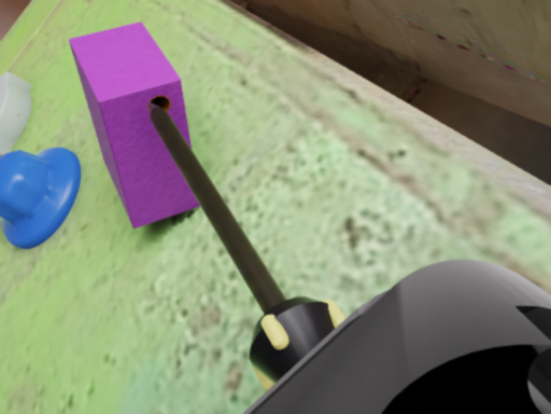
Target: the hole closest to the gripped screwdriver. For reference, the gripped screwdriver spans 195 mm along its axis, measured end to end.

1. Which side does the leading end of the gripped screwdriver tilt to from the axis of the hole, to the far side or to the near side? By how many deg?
far side, 1°

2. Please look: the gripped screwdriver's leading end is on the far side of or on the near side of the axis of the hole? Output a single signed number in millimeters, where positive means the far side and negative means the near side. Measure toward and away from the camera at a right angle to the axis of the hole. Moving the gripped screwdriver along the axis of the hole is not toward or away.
-8.1

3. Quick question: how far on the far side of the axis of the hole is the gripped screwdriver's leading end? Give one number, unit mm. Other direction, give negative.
-8.1

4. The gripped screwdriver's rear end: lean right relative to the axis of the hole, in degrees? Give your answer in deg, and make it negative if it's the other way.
+1
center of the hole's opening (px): [159, 105]
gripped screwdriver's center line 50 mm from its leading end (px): [205, 193]
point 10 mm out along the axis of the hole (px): [168, 121]
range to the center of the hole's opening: 21.2 cm
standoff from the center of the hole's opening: 7.0 mm
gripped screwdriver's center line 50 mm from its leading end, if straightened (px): [205, 196]
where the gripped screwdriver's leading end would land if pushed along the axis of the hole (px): [143, 90]
